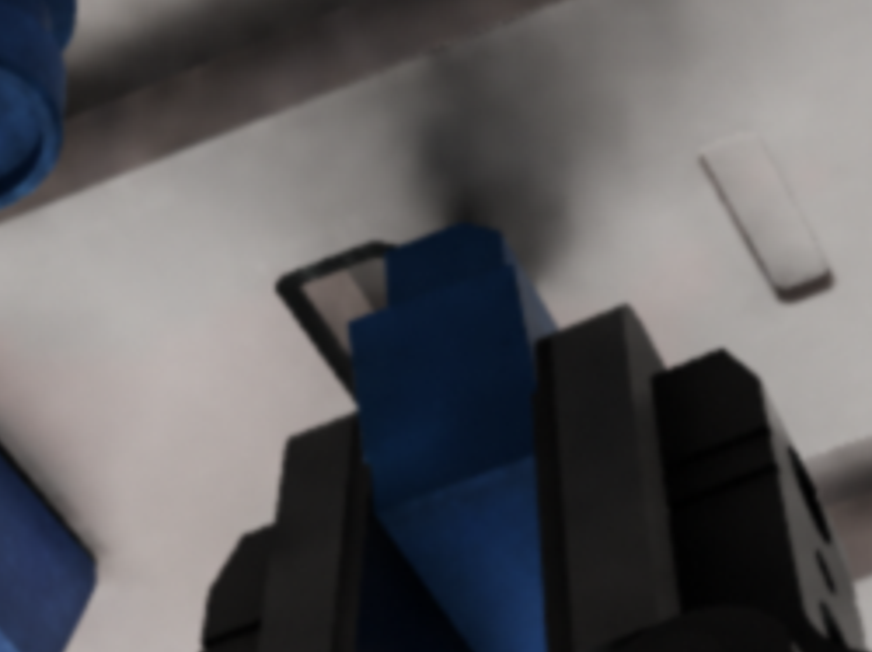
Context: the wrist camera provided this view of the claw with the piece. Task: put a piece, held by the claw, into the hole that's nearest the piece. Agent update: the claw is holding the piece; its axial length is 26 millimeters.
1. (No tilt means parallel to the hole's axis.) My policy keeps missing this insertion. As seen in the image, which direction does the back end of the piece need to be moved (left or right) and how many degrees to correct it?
Left, 2 degrees
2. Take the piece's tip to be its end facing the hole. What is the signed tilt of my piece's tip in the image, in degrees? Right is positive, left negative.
-2°
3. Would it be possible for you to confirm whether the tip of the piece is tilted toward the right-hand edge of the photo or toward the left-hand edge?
It is tilted toward the left-hand edge.
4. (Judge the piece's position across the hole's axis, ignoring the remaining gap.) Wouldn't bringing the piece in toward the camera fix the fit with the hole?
No
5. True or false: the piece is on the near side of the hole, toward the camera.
True
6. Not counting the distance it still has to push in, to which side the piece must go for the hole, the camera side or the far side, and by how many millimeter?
To the far side, 7.8 mm.
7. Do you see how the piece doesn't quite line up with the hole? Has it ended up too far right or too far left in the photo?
It's ended up too far right.
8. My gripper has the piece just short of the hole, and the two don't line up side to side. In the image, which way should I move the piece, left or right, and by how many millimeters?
Left, 5.4 mm
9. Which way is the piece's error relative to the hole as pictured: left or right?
Right
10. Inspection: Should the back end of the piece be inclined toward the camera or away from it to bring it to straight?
The back end should be inclined 2° away from the camera.
